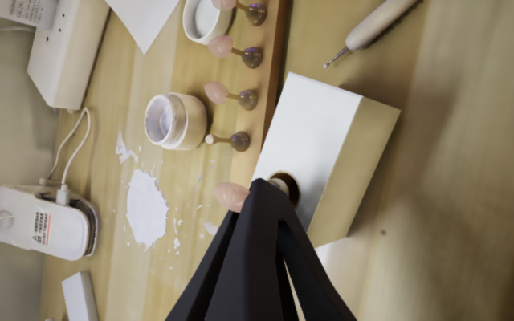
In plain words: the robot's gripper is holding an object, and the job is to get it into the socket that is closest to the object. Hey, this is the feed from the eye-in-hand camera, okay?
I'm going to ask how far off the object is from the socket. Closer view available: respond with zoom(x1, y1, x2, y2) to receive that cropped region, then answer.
zoom(200, 110, 350, 260)
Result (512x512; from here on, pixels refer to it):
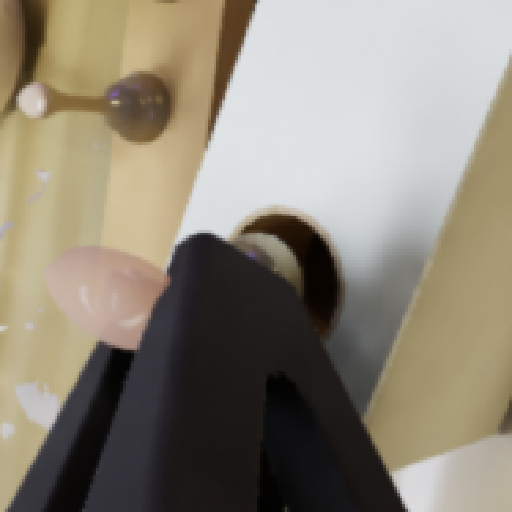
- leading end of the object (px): [260, 285]
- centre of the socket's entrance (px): [279, 283]
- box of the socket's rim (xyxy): [223, 213, 338, 354]
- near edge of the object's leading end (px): [305, 280]
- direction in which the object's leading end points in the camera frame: [0.60, 0.02, 0.80]
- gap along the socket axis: 3.9 mm
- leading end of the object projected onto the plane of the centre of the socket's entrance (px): [281, 283]
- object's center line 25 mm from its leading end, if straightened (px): [97, 303]
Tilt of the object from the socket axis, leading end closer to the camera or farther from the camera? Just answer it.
farther
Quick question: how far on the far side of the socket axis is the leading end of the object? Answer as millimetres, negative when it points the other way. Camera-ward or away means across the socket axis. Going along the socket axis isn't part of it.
-0.4
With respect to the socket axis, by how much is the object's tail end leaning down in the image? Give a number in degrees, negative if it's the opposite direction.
0
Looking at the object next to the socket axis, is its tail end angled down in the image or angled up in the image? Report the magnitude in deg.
0 deg
